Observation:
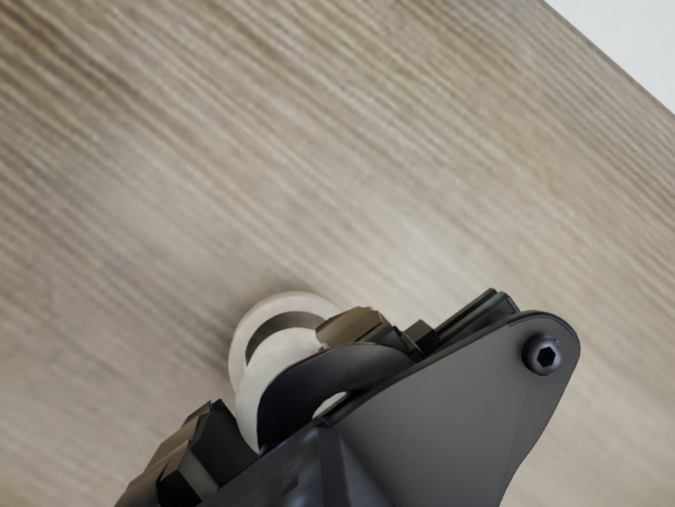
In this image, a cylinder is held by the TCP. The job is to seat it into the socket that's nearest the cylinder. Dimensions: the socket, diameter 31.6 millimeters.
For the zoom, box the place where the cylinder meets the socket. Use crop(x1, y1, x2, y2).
crop(190, 267, 430, 507)
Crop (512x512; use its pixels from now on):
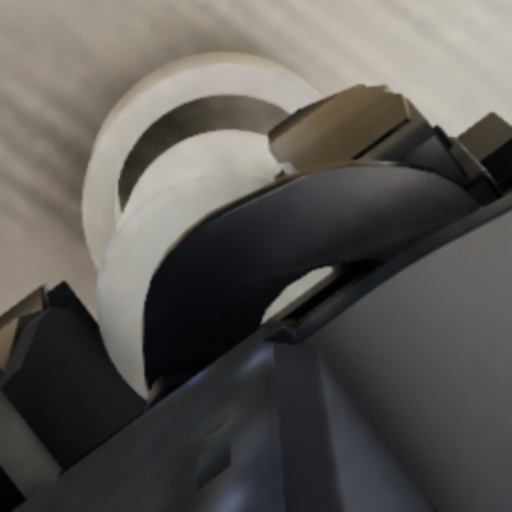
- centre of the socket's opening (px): (227, 205)
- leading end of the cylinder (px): (229, 235)
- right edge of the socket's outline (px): (338, 202)
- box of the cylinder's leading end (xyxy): [122, 129, 336, 340]
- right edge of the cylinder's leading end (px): (336, 234)
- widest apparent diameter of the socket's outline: 225 px
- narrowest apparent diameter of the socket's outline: 217 px
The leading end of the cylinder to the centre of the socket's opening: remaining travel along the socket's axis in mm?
Can't tell exactly when looking along the axis: probably 0 to 13 mm. A side view would help.
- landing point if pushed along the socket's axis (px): (225, 217)
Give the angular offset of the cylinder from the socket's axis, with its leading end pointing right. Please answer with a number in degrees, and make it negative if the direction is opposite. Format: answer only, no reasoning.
+4
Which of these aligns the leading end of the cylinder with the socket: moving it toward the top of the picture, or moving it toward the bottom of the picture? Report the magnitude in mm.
2 mm up
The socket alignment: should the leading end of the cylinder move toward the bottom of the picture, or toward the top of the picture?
up
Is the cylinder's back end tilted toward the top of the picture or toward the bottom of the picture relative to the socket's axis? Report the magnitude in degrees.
1° up
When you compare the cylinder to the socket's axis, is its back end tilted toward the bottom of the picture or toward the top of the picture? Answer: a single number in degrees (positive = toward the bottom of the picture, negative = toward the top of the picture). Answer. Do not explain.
-1
